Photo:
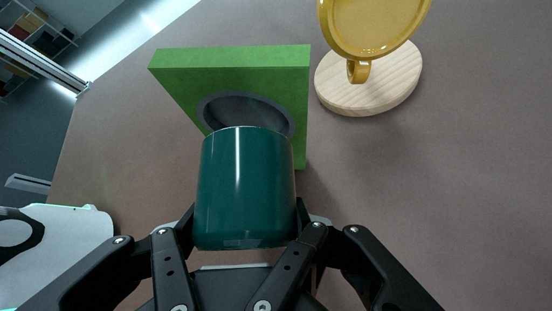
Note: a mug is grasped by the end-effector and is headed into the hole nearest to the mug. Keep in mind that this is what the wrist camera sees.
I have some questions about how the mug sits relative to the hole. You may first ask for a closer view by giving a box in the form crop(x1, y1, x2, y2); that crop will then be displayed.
crop(100, 11, 400, 311)
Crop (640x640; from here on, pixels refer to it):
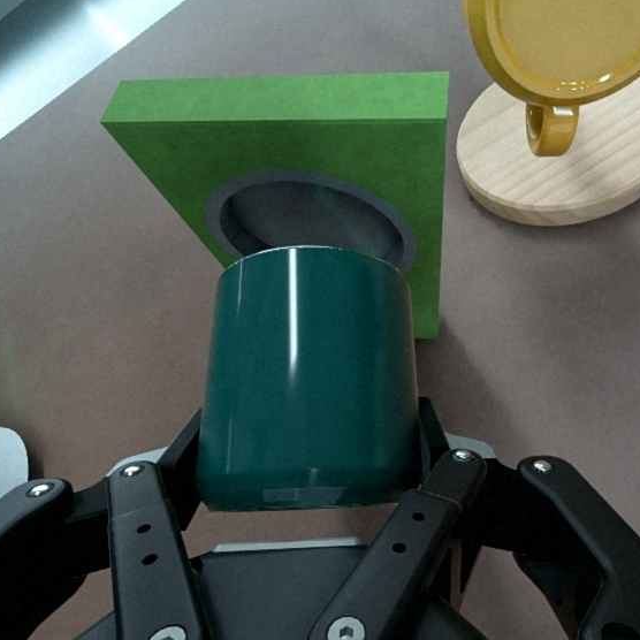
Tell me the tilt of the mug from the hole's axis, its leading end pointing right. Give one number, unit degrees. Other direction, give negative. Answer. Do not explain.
-8
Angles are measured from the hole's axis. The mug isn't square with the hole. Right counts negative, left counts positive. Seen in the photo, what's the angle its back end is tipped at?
-8°
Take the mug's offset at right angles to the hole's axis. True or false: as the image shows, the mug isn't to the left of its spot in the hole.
True
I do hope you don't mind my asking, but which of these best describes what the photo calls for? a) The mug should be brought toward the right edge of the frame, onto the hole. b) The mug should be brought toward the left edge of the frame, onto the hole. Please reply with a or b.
b
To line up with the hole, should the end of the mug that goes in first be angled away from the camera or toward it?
toward
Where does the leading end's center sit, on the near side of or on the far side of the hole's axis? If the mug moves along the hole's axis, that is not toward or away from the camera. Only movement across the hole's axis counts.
Near side
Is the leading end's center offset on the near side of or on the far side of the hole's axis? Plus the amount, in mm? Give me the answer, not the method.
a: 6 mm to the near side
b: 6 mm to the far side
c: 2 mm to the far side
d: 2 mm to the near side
a
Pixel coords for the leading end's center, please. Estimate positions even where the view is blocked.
(316, 296)
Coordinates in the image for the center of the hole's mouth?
(313, 243)
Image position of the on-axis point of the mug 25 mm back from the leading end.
(314, 359)
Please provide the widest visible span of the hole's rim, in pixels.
188
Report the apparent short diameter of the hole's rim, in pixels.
98
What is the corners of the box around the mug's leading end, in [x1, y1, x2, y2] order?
[216, 244, 409, 332]
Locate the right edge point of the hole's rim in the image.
(401, 261)
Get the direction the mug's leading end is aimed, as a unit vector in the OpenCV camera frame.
[-0.04, -0.90, 0.43]
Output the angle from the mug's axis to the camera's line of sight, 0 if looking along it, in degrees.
63
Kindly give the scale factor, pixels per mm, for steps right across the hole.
2.4
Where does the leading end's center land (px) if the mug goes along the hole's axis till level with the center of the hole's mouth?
(327, 238)
